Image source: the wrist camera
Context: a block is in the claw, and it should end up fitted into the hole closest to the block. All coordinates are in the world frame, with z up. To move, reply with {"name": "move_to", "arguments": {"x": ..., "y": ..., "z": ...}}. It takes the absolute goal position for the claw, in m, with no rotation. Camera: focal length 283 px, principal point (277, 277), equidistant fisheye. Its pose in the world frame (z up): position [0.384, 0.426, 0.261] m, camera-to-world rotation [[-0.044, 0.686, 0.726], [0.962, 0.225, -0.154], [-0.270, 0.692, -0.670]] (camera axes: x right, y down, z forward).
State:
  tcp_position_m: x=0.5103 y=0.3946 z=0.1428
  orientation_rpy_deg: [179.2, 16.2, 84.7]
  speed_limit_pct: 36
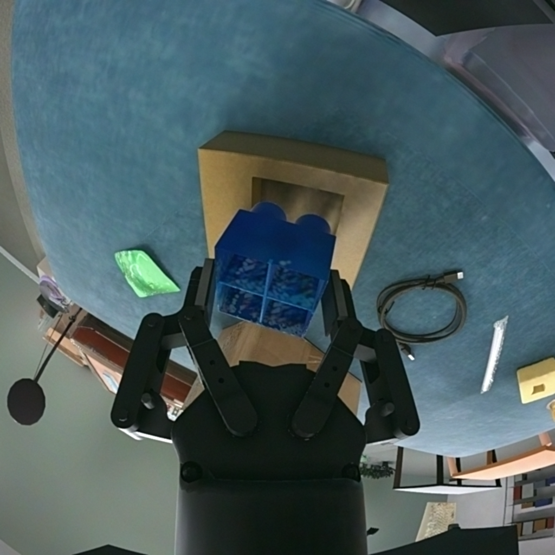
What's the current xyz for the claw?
x=0.5103 y=0.3946 z=0.1428

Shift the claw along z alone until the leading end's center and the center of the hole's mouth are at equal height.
{"name": "move_to", "arguments": {"x": 0.5103, "y": 0.3946, "z": 0.1323}}
